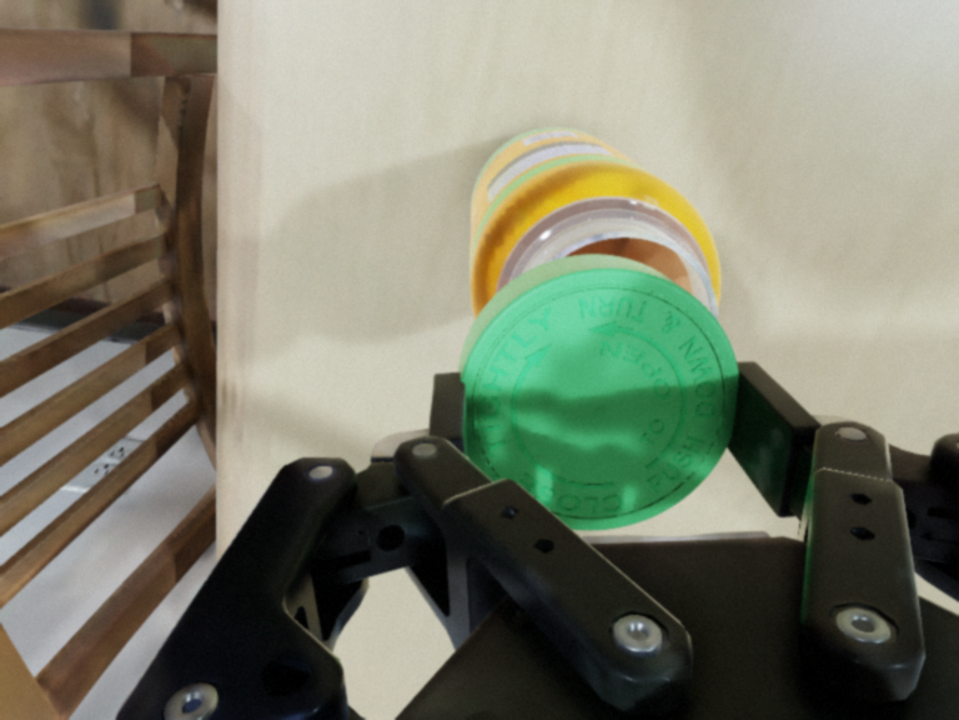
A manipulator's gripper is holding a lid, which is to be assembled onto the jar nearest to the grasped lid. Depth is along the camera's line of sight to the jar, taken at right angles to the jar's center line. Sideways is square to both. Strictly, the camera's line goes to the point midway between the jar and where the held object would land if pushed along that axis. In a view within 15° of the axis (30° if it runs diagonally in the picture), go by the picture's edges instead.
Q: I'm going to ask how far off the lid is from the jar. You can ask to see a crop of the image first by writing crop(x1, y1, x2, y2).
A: crop(340, 150, 840, 650)
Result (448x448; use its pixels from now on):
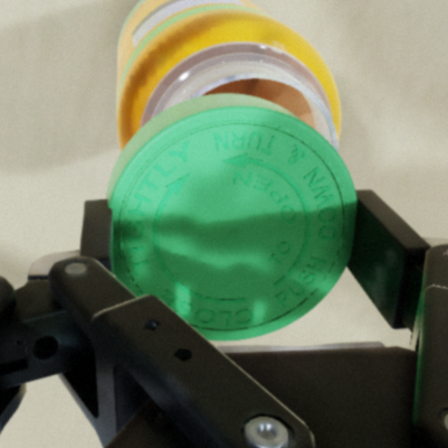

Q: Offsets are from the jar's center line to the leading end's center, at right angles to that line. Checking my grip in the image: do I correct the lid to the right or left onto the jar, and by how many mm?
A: Right, 13.4 mm

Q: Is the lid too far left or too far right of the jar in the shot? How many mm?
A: Left, 13.4 mm

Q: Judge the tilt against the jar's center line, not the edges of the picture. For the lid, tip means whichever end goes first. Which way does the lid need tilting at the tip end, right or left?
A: Right

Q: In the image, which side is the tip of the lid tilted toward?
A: Left

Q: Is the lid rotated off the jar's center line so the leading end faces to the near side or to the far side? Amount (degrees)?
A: 6° to the far side
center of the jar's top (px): (247, 163)
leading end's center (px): (220, 208)
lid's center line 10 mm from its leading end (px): (226, 221)
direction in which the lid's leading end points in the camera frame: [-0.02, -0.32, 0.95]
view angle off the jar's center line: 26°
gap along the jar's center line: 2.54 cm
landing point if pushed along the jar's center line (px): (209, 174)
